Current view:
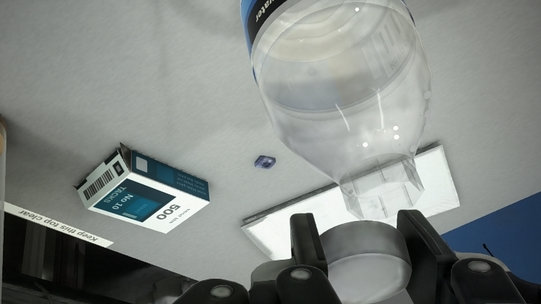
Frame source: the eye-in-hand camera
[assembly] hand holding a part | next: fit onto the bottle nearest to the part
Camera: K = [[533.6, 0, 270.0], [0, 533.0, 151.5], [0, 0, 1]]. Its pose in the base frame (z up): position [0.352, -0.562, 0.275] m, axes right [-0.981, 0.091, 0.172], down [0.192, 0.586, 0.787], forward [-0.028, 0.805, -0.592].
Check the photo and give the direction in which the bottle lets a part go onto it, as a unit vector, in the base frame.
[0.00, 0.00, -1.00]

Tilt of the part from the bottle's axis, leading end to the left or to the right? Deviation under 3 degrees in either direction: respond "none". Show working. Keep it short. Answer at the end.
Leading end at (356, 247)
10 mm back along its center line: (362, 275)
If it were straight, that would be at (365, 277)
The difference has a component of 2.7 px to the left
At about 3.37 px/mm, that's 2.7 / 3.37 = 0.8 mm
Its rear end leans asin(0.8 / 10) = 5° that way, so its leading end points to the right
Answer: right

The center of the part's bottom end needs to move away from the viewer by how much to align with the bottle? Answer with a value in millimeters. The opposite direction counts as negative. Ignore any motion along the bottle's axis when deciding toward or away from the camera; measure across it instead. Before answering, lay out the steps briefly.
Leading end at (356, 247), bottle at (385, 200)
Gap along the axis ≈ 9.1 mm
Pushed straight on, it lands at (349, 222)
Its miss has a component of 10.1 px away from the viewer
Scale that way ≈ 1.49 px/mm
Offset = 10.1 / 1.49 = 6.8 mm
Answer: -6.8

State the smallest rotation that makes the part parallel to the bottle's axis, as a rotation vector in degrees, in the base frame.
[-8, -6, 0]

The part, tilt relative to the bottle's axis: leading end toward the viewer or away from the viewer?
away

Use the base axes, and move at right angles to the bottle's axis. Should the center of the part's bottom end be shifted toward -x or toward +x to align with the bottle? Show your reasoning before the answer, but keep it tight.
Move to the right ≈ 12.9 mm, along [-0.98, -0.20, 0.00]
Move away from the viewer ≈ -6.7 mm, along [-0.20, 0.98, 0.00]
x: 12.9 × -0.98 + -6.7 × -0.2 = -11.3 mm
Answer: -x

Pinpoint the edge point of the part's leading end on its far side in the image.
(365, 271)
